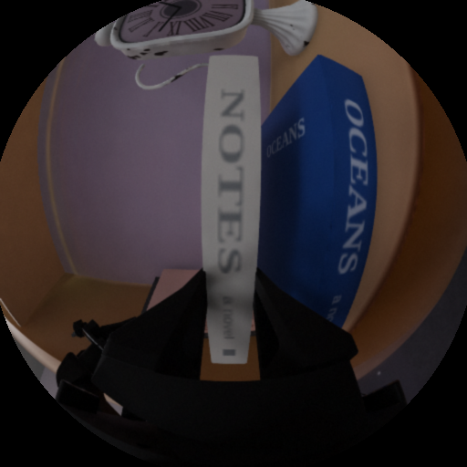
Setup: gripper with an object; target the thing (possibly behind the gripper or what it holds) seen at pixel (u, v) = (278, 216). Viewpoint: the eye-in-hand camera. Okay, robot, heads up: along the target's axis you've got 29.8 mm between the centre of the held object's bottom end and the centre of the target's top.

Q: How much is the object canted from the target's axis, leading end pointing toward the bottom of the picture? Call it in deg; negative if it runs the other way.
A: 0

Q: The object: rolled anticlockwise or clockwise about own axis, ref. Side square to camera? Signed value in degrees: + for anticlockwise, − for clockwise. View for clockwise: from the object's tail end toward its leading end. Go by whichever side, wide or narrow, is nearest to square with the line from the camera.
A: -7

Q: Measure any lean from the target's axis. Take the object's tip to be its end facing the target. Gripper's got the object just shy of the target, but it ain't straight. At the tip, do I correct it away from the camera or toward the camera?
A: Away

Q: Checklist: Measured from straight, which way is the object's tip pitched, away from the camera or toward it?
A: The tip is pitched 5° toward the camera.

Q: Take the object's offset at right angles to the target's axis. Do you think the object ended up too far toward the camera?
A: No

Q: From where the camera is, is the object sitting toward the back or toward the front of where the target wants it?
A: back

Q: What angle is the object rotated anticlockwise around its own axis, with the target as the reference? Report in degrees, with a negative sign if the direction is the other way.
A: 0
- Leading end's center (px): (246, 215)
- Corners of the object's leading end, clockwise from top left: (258, 56), (246, 363), (239, 278), (242, 134)
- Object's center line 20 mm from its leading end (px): (226, 215)
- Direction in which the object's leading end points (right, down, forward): [1.00, 0.02, 0.01]
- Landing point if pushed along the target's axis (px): (273, 216)
